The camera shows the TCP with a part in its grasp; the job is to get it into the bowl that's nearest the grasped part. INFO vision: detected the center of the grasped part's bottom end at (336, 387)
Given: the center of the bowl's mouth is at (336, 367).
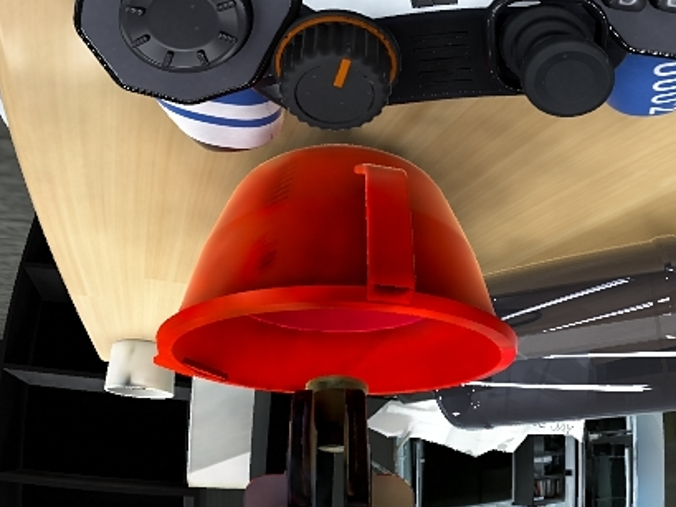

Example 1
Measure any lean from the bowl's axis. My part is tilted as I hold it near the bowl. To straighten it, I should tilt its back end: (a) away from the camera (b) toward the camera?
a
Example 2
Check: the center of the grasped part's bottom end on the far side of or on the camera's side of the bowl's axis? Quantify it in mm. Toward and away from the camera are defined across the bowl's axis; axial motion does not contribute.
Can't tell exactly from this view: probably between 40.0 mm to the camera's side and 27.0 mm to the camera's side. I'd look again from closer, or from another side.
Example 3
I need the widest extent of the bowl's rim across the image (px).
329 px
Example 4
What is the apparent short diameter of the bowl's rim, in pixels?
83 px
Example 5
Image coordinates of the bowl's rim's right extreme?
(490, 370)
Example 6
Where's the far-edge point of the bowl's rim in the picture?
(336, 393)
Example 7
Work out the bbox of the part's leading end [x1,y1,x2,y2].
[305, 375, 368, 397]
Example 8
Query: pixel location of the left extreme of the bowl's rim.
(182, 366)
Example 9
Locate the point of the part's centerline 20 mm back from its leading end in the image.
(335, 445)
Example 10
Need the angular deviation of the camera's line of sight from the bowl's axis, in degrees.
77 degrees
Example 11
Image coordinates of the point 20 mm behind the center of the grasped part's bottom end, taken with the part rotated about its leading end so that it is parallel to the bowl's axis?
(335, 447)
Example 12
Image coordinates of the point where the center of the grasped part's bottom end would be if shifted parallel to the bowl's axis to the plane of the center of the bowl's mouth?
(337, 347)
